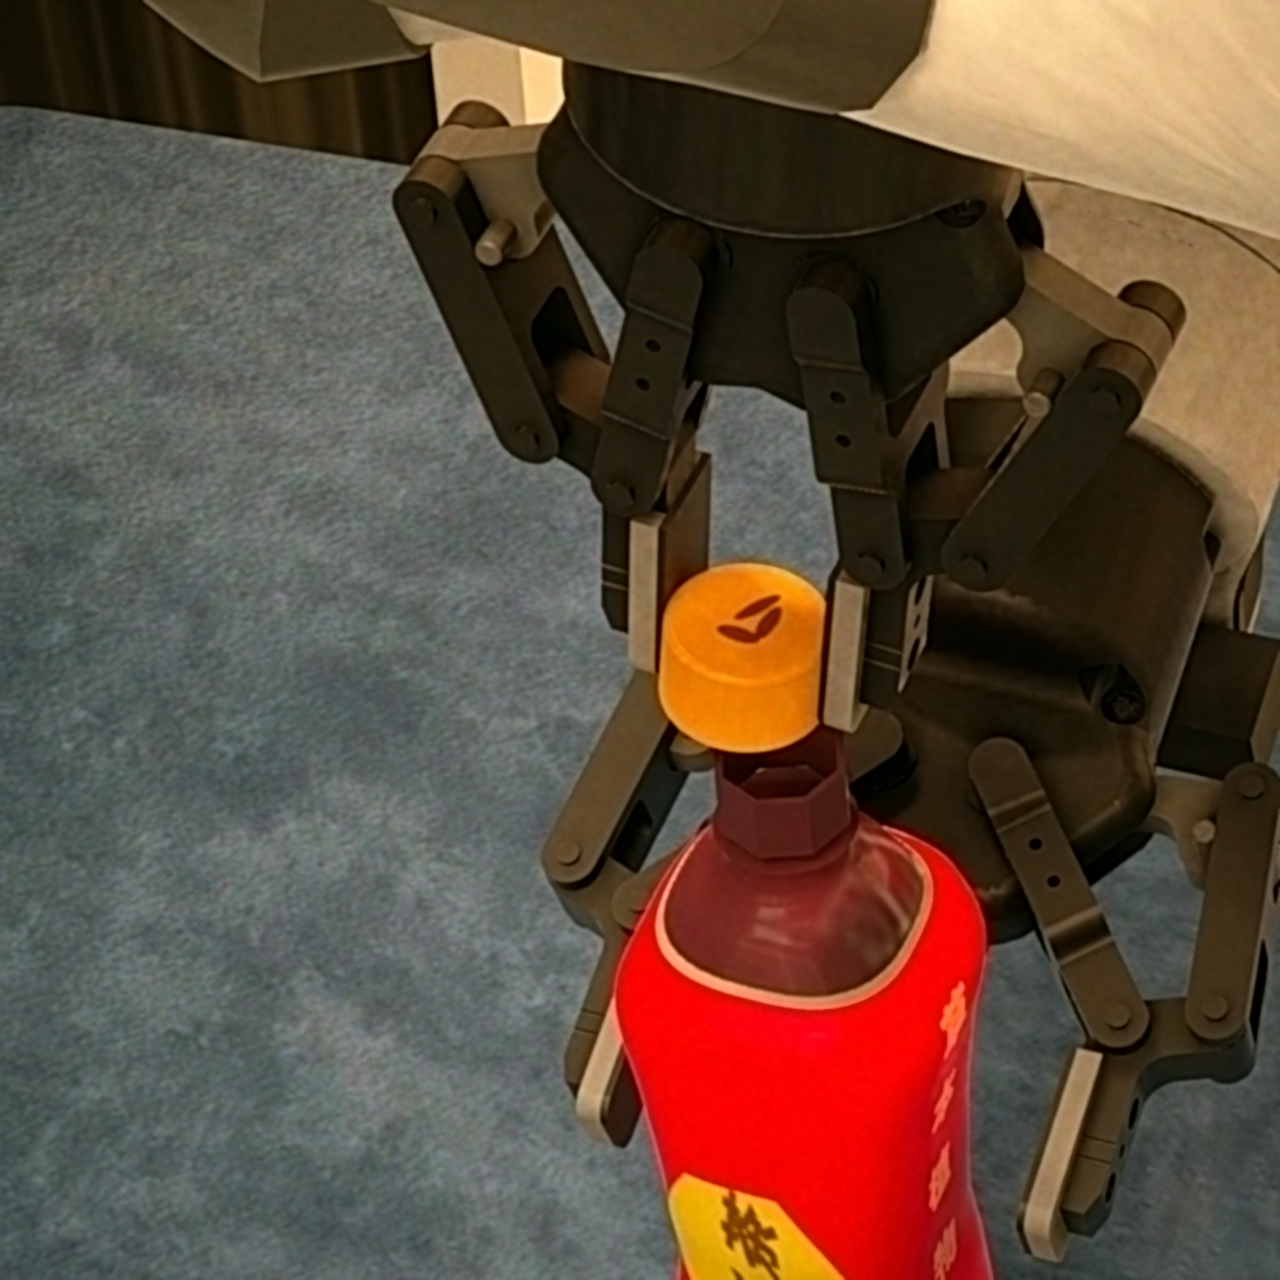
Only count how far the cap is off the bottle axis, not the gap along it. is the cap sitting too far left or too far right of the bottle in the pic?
too far left
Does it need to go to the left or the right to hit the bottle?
right
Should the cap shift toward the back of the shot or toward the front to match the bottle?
Toward the front
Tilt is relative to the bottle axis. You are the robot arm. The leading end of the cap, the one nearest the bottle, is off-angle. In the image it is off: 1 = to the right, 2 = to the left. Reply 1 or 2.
2
